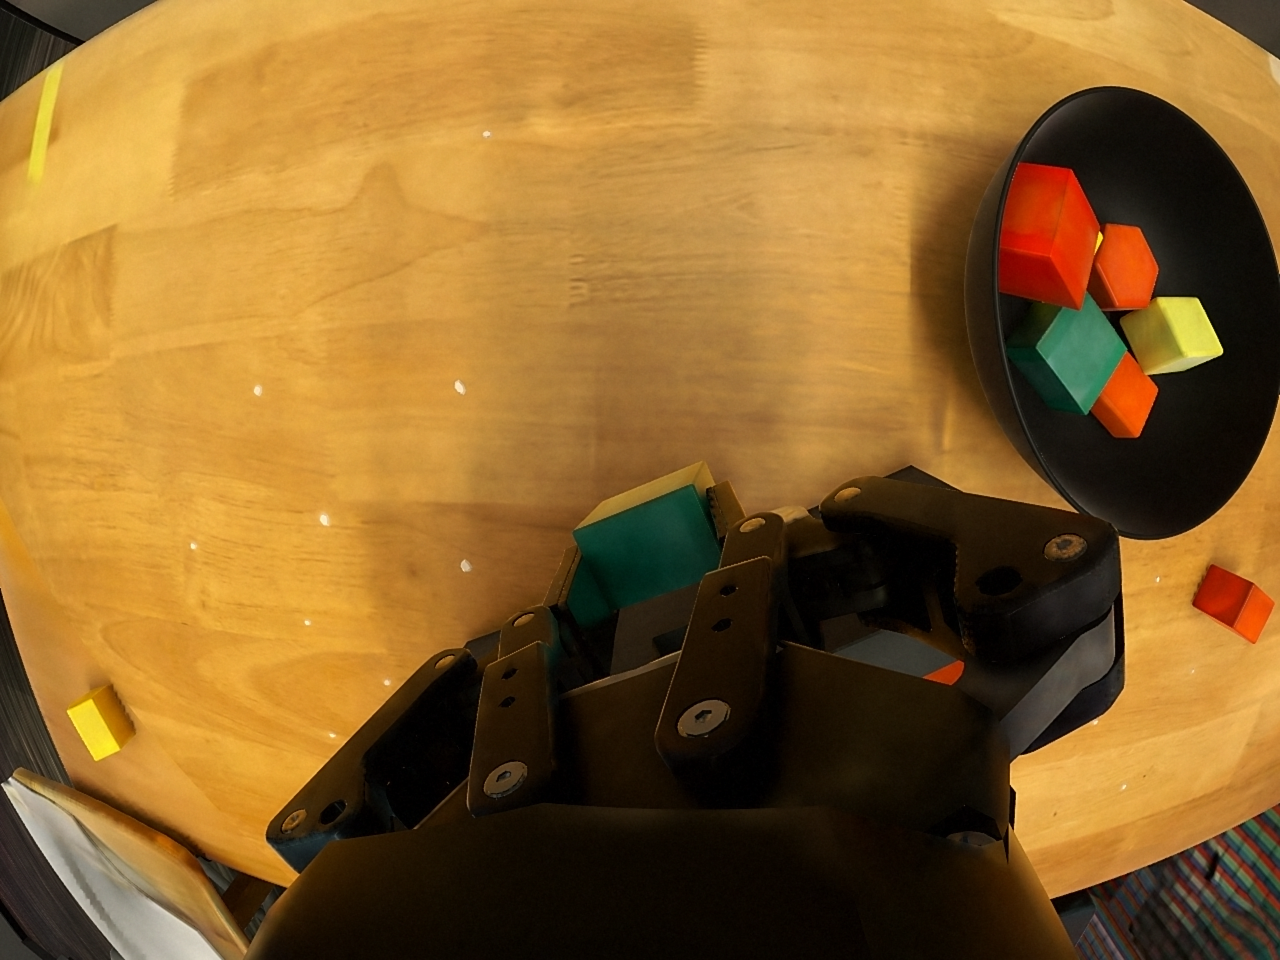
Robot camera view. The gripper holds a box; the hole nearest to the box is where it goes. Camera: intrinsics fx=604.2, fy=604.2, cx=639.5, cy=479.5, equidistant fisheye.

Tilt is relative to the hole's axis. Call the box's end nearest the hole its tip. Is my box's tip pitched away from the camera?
No.
